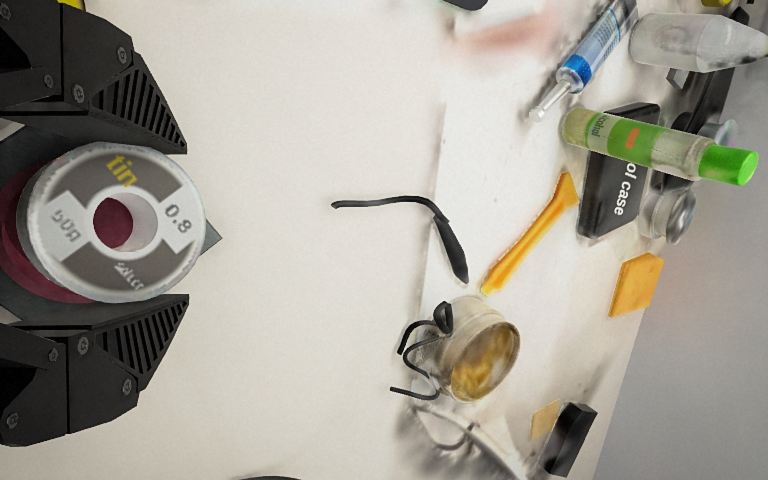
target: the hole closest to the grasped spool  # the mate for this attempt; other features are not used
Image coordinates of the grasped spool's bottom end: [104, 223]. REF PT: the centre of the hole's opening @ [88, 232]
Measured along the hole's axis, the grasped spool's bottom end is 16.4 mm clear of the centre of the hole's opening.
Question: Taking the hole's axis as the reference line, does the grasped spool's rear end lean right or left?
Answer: right
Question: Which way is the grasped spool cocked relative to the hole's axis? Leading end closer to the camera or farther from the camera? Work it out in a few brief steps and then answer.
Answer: Leading end at [104, 223]
30 mm back along its center line: [126, 224]
If it were straight, that would be at [114, 251]
The difference has a component of 22.2 px closer to the camera
At about 2.67 px/mm, that's 22.2 / 2.67 = 8.3 mm
Its rear end leans asin(8.3 / 30) = 16° that way, so its leading end points farther from the camera
Answer: farther
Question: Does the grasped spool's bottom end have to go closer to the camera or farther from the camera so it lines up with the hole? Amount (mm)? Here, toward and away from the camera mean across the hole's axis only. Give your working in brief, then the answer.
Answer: Leading end at [104, 223], hole at [88, 232]
Gap along the axis ≈ 16.4 mm
Pushed straight in, it lands at [99, 210]
Its miss has a component of 19.7 px closer to the camera
Scale that way ≈ 2.27 px/mm
Offset = 19.7 / 2.27 = 8.7 mm
Answer: farther, 8.7 mm
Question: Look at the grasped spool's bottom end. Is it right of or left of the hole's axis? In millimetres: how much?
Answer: right, 6.6 mm
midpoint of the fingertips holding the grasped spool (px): [157, 224]
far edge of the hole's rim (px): [107, 291]
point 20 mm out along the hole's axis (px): [93, 250]
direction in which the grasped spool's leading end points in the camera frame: [-0.67, -0.04, 0.74]
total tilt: 20°
